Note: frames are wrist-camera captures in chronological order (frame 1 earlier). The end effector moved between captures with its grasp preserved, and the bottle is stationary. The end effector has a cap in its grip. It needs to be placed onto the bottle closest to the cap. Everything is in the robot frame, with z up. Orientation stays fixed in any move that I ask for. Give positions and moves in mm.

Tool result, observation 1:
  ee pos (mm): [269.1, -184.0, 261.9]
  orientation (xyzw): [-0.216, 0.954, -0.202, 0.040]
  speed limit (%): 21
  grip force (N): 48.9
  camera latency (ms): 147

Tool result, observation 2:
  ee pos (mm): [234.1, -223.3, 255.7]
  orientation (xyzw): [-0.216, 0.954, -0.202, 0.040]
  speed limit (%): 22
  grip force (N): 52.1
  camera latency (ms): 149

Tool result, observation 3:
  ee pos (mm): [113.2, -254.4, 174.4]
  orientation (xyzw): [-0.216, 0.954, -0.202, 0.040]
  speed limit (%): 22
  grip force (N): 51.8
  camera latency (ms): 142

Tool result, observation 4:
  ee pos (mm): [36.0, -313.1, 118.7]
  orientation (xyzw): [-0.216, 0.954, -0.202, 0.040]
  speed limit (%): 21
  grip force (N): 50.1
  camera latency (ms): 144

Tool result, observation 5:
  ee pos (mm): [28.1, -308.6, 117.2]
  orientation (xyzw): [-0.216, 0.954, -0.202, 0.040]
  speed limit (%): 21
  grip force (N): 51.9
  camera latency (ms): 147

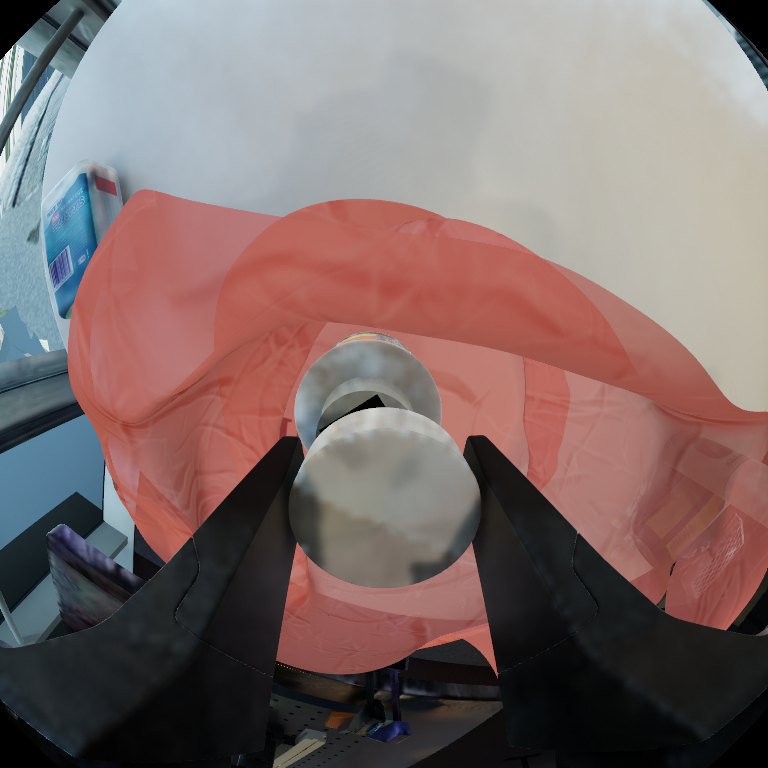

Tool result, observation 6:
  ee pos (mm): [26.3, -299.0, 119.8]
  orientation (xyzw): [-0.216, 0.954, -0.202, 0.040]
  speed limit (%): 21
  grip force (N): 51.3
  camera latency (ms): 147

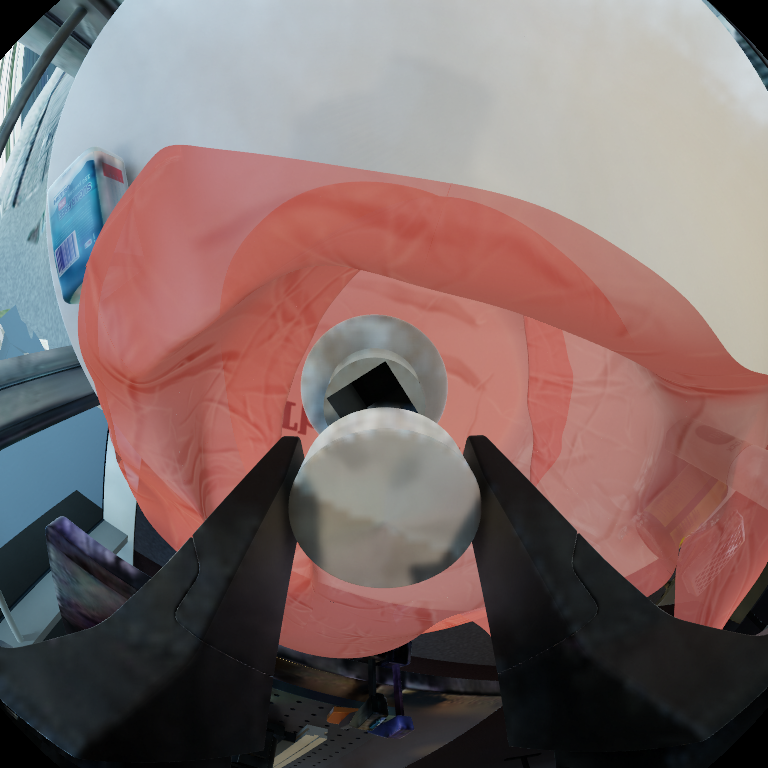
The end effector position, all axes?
[26.3, -299.0, 119.8]

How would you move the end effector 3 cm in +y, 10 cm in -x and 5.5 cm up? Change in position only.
[-100.0, 30.0, 55.0]

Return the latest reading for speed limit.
21%
